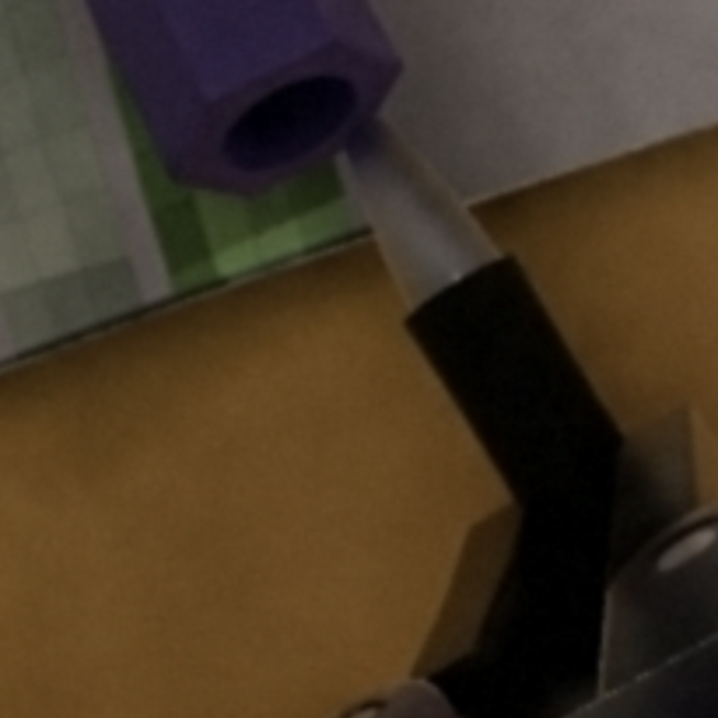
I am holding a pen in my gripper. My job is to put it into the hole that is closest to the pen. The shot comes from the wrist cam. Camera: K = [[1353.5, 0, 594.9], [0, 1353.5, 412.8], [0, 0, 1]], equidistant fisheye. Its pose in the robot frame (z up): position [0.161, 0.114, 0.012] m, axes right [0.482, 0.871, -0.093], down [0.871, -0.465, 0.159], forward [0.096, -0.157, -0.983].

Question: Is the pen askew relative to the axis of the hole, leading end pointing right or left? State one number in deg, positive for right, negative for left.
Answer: -1.8
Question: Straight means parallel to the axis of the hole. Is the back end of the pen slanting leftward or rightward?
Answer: It slants rightward.
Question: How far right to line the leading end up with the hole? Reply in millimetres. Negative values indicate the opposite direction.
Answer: -5.4
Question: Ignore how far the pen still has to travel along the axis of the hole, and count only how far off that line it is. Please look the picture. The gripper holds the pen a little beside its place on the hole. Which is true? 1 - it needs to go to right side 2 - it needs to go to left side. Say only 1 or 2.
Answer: 2
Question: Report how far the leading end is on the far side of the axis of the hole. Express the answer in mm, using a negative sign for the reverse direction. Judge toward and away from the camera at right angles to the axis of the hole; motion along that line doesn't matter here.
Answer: 4.5
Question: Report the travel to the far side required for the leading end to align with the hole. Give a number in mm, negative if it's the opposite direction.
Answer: -4.5
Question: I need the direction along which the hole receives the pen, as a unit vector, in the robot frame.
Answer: [-0.96, -0.07, -0.28]
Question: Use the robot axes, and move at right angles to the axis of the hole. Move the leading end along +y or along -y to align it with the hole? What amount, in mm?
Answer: -y, 4.2 mm
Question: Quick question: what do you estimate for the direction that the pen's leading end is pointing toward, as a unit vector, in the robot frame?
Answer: [-1.00, -0.05, -0.04]
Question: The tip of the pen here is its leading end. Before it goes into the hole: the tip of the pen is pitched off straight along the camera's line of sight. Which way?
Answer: Toward the lens
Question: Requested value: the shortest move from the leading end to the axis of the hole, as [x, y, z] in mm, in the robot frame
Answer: [-1.2, -4.2, 5.4]
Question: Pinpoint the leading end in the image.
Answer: x=360, y=126
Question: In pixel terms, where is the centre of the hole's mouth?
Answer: x=289, y=124
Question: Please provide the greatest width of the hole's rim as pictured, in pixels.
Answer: 150 px
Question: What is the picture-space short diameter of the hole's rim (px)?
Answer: 70 px
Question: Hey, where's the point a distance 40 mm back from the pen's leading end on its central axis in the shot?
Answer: x=595, y=510
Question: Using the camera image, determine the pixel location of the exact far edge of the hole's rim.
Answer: x=307, y=153
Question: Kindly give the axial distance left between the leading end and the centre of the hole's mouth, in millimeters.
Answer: 1.3 mm
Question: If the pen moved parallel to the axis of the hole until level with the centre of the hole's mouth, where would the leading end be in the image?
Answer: x=354, y=115
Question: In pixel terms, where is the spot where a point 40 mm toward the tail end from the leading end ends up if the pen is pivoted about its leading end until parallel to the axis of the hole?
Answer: x=584, y=515
